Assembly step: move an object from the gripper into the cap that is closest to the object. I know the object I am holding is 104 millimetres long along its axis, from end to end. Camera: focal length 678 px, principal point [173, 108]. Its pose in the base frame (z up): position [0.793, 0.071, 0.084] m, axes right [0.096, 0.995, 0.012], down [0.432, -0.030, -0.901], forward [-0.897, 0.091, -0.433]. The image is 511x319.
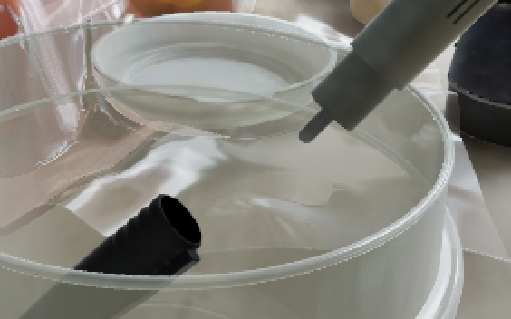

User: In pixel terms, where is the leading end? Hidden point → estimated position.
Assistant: [300, 141]
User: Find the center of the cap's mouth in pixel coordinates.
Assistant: [181, 219]
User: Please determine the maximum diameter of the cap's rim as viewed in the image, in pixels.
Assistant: 58 px
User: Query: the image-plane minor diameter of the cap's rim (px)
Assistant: 22 px
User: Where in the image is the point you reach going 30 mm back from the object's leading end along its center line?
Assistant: [438, 4]
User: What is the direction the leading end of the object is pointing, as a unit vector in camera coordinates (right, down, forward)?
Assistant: [-0.64, 0.70, 0.32]
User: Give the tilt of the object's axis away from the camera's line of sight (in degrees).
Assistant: 77°
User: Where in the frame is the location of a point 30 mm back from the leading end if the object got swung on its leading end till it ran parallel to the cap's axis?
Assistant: [453, 20]
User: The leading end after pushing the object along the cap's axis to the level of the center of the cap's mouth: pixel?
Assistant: [176, 239]
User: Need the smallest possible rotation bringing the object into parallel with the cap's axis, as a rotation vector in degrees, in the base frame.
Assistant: [-7, 1, 0]
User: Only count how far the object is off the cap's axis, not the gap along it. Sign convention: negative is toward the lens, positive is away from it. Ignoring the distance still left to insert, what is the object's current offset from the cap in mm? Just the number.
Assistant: -7
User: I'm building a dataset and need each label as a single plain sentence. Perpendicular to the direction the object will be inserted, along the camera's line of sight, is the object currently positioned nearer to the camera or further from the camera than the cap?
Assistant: It is positioned nearer to the camera.
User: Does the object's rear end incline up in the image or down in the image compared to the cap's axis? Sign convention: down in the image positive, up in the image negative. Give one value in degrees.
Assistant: -6
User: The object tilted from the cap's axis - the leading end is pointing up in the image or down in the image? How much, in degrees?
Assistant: down, 6°
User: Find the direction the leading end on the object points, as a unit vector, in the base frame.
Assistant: [-0.04, -0.62, -0.78]
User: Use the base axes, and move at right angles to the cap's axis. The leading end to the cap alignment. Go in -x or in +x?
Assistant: -x
